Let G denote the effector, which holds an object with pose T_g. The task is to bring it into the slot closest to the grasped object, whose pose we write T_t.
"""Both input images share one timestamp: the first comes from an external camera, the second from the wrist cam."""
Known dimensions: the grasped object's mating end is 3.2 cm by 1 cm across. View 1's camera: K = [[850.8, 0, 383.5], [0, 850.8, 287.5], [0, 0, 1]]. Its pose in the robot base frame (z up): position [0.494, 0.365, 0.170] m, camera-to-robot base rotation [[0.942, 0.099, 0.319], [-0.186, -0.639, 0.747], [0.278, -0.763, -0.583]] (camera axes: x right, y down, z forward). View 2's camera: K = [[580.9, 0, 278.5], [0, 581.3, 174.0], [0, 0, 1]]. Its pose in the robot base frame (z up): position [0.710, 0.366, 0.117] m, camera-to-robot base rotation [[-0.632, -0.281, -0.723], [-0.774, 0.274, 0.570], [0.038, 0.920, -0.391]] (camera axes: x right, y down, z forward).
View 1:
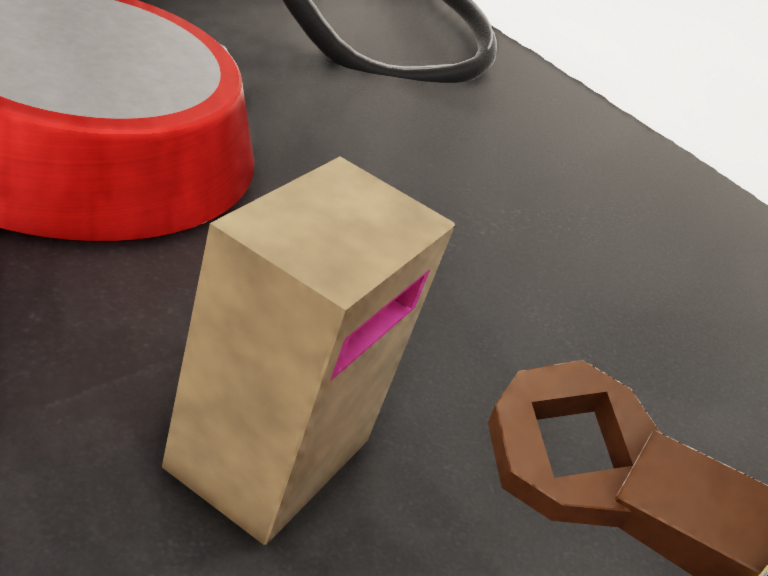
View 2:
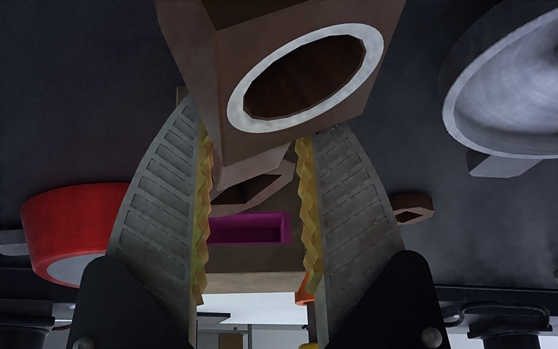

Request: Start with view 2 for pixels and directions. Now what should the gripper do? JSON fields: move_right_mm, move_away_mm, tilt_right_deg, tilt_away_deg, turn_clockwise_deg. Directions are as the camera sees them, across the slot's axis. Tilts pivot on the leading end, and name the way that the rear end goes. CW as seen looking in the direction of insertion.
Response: {"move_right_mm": 0.5, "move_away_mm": -0.2, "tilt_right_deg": 0, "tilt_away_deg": 0, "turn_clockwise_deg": 22}
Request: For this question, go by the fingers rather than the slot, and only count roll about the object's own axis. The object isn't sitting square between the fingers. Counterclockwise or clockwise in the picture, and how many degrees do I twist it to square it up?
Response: Clockwise, 22°
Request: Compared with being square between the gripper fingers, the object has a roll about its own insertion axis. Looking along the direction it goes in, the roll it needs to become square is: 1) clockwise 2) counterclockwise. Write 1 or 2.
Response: 1
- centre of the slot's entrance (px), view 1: [383, 321]
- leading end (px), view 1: [502, 397]
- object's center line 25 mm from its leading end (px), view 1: [604, 461]
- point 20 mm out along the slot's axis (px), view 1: [456, 368]
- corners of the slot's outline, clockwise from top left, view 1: [350, 336], [424, 275], [410, 309], [337, 373]
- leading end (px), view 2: [238, 197]
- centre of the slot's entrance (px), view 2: [239, 228]
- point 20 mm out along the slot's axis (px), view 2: [240, 210]
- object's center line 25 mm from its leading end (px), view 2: [238, 165]
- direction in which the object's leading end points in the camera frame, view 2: [-0.06, 0.39, 0.92]
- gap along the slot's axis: 32 mm
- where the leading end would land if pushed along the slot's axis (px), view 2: [238, 227]
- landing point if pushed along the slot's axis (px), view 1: [384, 321]
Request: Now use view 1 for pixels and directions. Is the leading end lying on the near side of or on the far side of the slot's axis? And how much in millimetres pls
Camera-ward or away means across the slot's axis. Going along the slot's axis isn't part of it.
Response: 1 mm to the far side
